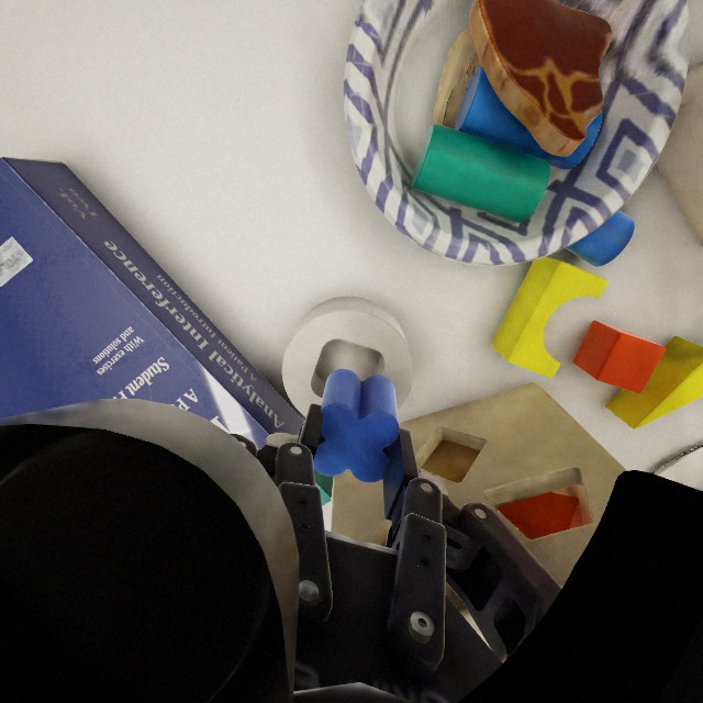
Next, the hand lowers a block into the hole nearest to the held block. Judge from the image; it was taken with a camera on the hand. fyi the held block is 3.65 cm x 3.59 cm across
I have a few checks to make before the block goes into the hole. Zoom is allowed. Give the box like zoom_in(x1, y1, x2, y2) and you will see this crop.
zoom_in(260, 280, 450, 470)
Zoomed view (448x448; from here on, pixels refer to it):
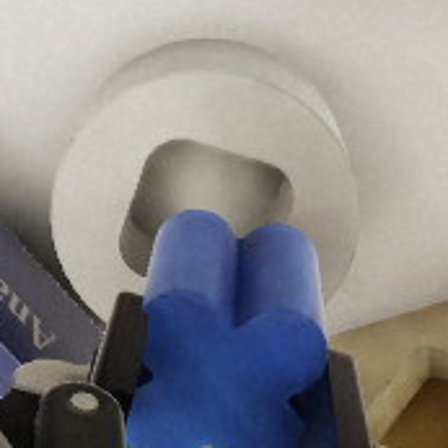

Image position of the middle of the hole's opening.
(205, 221)

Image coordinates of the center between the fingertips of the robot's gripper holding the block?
(222, 360)

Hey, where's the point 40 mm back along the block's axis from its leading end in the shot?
(221, 388)

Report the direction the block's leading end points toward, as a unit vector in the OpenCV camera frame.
[0.04, -0.33, 0.94]

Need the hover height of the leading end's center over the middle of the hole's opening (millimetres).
19 mm

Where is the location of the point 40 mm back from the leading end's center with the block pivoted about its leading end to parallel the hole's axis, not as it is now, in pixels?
(229, 388)

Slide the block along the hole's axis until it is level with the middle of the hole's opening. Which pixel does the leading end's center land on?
(227, 254)

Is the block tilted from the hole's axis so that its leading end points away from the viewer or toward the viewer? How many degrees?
Away, 0.1°

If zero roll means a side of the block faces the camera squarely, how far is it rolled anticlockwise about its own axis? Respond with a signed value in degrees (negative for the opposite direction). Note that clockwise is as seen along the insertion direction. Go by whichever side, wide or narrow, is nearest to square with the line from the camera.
-7.3

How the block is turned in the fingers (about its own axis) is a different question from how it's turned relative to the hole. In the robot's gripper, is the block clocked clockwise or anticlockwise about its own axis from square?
Anticlockwise

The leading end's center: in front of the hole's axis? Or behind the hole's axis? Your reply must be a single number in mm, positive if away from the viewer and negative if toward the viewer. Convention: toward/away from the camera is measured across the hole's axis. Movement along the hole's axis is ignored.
8

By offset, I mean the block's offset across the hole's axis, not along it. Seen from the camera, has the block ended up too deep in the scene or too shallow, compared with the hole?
Too deep

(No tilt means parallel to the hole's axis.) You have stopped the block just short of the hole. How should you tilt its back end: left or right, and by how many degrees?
Right, 2.1°

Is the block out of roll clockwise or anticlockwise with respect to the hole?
Anticlockwise

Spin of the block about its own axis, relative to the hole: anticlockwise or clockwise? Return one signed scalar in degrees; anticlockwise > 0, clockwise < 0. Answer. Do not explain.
8.4
